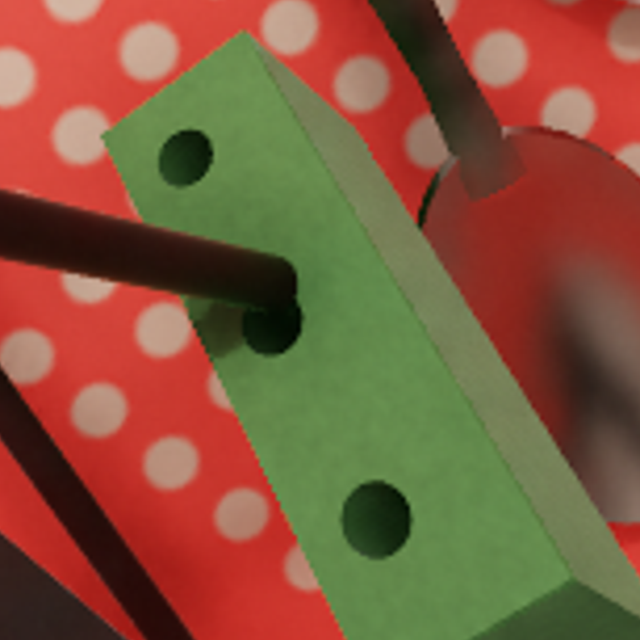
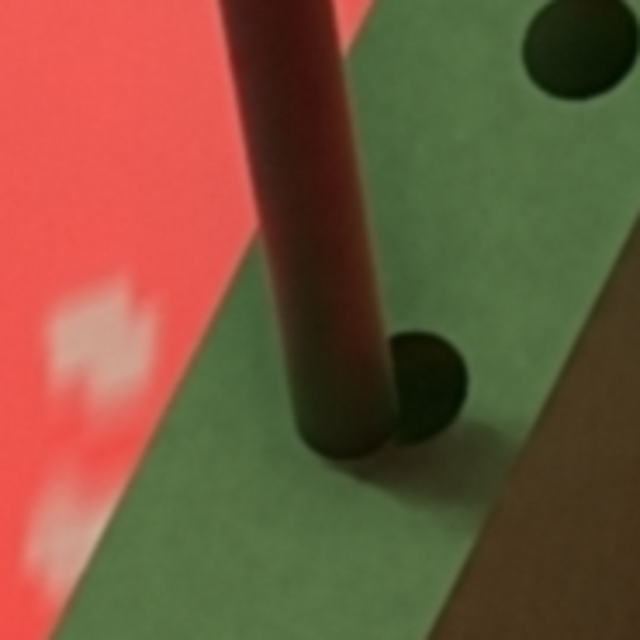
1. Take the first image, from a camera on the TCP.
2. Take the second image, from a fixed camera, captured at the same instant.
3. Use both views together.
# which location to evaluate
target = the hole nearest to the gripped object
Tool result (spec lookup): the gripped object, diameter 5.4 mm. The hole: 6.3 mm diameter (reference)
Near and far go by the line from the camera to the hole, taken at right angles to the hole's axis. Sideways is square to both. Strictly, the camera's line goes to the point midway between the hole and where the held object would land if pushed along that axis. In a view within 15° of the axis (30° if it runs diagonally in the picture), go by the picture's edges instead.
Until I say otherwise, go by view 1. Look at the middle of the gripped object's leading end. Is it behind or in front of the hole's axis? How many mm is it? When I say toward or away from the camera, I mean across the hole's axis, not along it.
1.5 mm behind

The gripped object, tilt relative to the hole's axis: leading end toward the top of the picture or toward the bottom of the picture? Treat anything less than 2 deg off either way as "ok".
up

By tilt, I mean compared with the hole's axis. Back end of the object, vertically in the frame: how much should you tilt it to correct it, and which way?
12°, up
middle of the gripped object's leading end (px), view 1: (274, 284)
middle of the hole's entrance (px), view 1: (271, 322)
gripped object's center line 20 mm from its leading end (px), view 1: (150, 256)
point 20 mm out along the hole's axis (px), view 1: (165, 252)
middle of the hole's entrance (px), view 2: (408, 388)
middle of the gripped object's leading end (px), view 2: (346, 415)
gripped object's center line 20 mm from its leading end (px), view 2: (317, 247)
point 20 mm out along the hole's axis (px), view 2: (299, 235)
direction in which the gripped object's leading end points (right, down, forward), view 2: [0.12, 0.41, 0.90]
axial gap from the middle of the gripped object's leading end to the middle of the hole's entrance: 0.7 mm
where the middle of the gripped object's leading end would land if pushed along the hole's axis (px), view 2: (349, 420)
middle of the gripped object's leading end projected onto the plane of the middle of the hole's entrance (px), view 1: (277, 286)
